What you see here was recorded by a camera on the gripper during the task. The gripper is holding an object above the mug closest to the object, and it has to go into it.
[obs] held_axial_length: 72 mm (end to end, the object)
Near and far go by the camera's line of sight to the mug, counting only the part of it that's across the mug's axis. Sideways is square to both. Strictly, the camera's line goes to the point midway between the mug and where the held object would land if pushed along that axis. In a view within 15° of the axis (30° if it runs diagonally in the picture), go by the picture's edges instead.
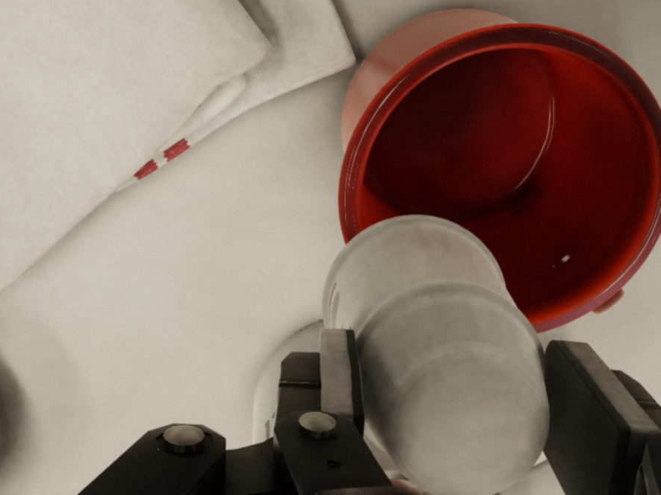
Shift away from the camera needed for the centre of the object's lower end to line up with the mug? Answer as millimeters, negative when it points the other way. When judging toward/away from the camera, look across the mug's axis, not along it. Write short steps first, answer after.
Leading end at (413,303), mug at (504,194)
Gap along the axis ≈ 29.2 mm
Pushed straight in, it lands at (397,256)
Its miss has a component of 7.0 px away from the camera
Scale that way ≈ 3.29 px/mm
Offset = 7.0 / 3.29 = 2.1 mm
So: -2.1
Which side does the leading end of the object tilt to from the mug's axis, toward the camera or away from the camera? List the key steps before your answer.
Leading end at (413,303)
50 mm back along its center line: (447,381)
If it were straight, that would be at (453,420)
The difference has a component of 36.2 px toward the camera
At about 4.43 px/mm, that's 36.2 / 4.43 = 8.2 mm
Its rear end leans asin(8.2 / 50) = 9° that way, so its leading end points away from the camera
So: away
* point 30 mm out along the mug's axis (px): (536,236)
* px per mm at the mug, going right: 3.7
